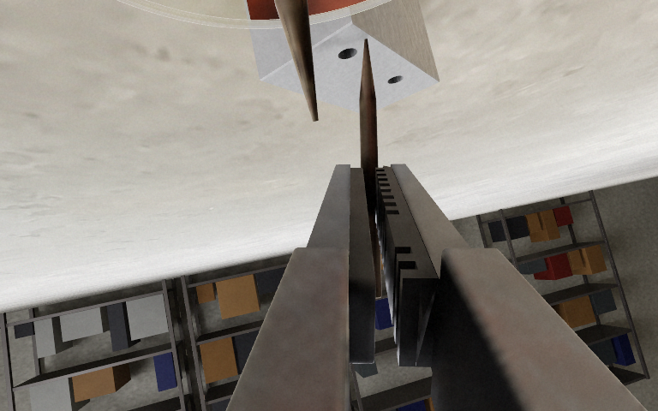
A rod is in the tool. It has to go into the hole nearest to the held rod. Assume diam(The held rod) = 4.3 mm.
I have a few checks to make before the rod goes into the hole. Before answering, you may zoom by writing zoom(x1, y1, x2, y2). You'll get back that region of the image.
zoom(280, 0, 450, 170)
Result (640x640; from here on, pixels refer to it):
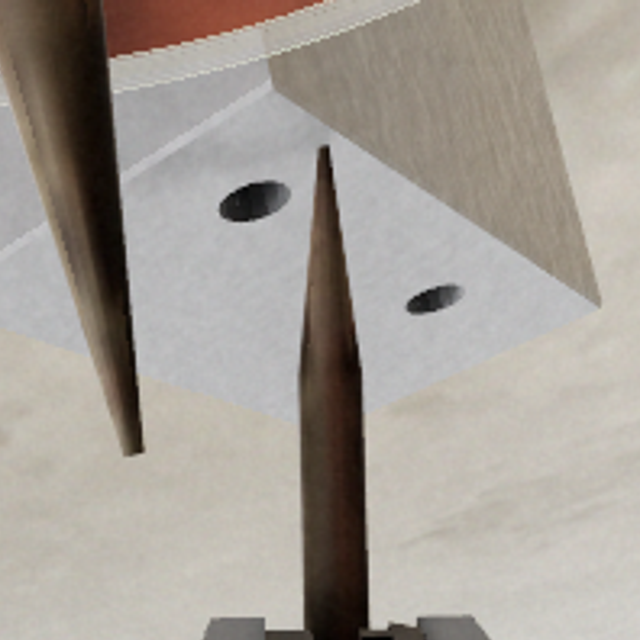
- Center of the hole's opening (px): (254, 202)
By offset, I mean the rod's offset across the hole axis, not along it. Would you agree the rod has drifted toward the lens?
Yes
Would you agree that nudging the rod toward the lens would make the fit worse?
Yes
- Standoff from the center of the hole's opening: 0 mm
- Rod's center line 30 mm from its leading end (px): (335, 582)
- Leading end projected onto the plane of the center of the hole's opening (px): (322, 142)
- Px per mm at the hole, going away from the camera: 6.8
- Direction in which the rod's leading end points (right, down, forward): [-0.02, -1.00, 0.08]
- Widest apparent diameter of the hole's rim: 75 px
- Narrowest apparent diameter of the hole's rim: 36 px
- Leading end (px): (323, 148)
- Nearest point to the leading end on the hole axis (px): (256, 207)
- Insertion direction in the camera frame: [-0.21, -0.97, 0.13]
